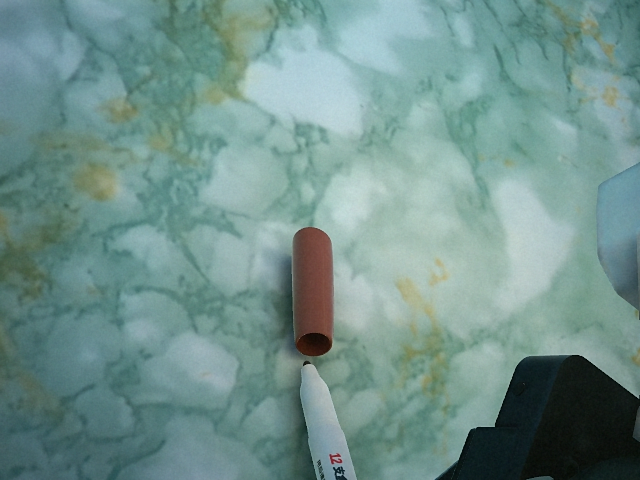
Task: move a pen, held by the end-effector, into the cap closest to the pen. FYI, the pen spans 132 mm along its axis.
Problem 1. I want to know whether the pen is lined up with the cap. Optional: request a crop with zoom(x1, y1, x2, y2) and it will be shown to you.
zoom(230, 310, 360, 440)
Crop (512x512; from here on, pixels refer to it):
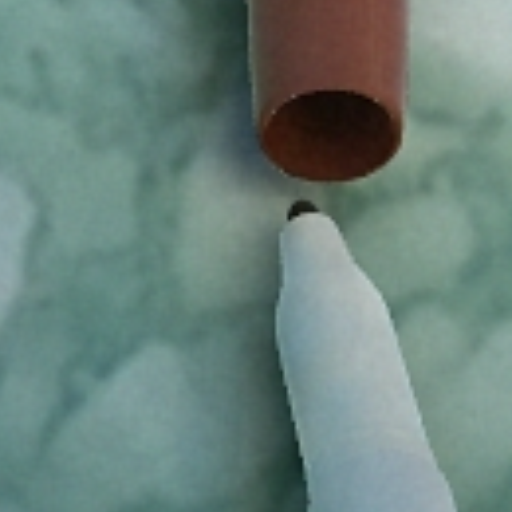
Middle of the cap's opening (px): (330, 135)
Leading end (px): (300, 203)
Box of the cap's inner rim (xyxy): [265, 91, 395, 179]
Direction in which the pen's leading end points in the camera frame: [-0.17, -0.58, 0.79]
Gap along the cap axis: 2.5 mm
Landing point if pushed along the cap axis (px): (300, 177)
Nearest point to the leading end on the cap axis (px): (330, 161)
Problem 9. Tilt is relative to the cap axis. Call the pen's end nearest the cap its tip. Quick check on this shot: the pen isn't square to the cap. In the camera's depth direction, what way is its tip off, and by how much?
Away from the camera, 8°
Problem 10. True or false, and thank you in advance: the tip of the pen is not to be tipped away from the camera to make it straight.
True
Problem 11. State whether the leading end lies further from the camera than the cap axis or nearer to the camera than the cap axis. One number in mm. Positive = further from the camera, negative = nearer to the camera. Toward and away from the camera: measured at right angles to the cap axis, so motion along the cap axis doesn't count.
4.4
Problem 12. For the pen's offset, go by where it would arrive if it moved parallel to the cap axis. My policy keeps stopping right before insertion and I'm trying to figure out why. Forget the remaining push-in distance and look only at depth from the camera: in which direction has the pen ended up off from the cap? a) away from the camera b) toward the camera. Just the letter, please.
a
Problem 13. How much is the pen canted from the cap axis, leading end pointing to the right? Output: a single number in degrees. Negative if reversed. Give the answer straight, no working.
-9
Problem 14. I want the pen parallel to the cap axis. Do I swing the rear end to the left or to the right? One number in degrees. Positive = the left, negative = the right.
9
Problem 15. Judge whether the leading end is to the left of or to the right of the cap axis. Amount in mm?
Left, 2.2 mm
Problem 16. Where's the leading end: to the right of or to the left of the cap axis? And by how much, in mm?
Left, 2.2 mm
